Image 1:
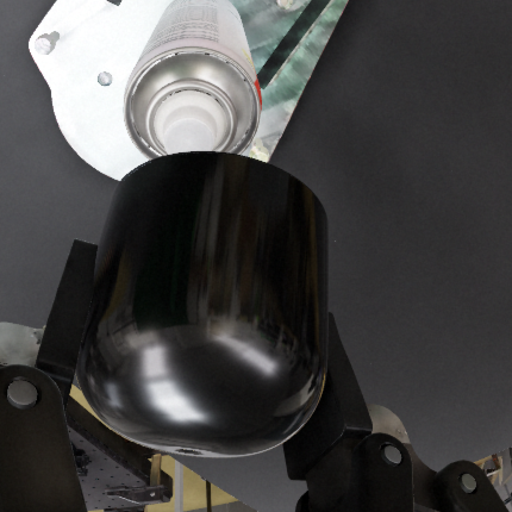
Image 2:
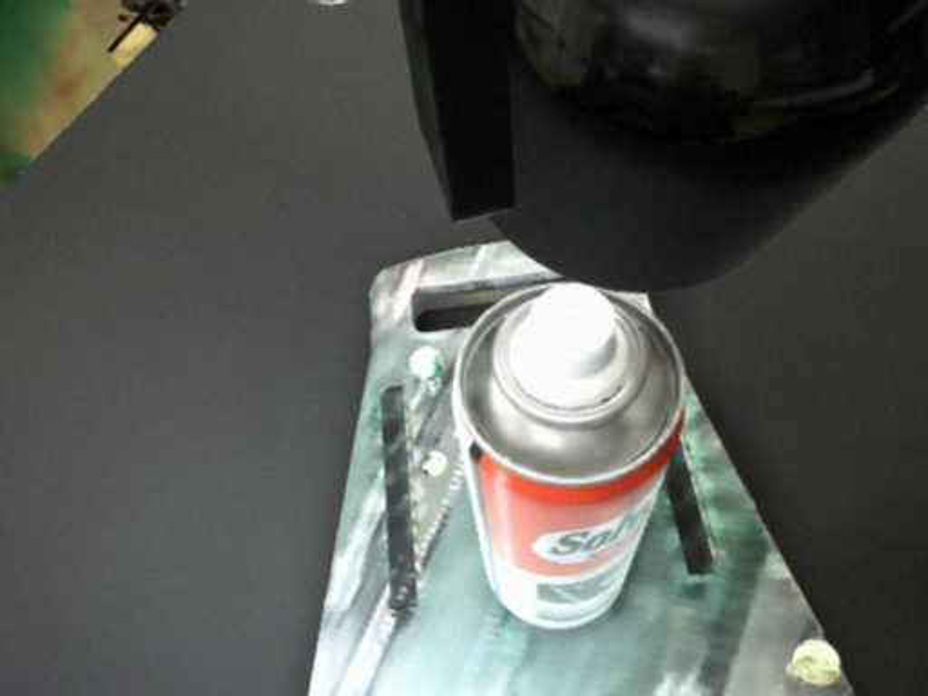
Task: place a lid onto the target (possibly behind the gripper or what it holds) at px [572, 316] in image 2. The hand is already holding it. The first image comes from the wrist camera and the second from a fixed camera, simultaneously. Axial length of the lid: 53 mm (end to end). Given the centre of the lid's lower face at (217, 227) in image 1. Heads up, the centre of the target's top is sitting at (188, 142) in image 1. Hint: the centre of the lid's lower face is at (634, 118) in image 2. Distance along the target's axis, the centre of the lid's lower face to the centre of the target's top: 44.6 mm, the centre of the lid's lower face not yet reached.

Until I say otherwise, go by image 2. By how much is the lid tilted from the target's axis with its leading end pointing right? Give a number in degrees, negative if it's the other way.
-8.2
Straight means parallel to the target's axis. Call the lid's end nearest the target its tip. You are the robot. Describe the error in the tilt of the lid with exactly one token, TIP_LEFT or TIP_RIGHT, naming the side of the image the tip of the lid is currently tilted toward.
TIP_LEFT
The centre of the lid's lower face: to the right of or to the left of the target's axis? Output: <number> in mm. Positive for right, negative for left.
6
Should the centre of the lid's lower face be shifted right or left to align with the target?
Left
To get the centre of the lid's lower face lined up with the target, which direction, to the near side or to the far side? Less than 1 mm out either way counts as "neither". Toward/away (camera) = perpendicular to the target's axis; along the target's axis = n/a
Near side
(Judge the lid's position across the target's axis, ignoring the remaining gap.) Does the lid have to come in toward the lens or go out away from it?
in
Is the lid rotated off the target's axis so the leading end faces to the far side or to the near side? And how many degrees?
18.4° to the far side
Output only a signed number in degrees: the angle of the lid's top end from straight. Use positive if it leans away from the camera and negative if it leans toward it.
-18.4
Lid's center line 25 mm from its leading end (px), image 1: (205, 322)
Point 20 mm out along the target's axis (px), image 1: (186, 173)
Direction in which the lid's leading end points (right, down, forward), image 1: [0.07, -0.83, 0.55]
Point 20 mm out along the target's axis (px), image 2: (577, 251)
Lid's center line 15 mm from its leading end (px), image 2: (661, 58)
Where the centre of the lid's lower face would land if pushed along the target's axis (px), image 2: (608, 294)
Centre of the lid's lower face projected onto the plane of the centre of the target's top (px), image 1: (215, 144)
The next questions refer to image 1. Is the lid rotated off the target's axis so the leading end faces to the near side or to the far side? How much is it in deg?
19.0° to the near side
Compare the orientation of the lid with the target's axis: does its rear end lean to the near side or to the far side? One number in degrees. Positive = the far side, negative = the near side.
19.0
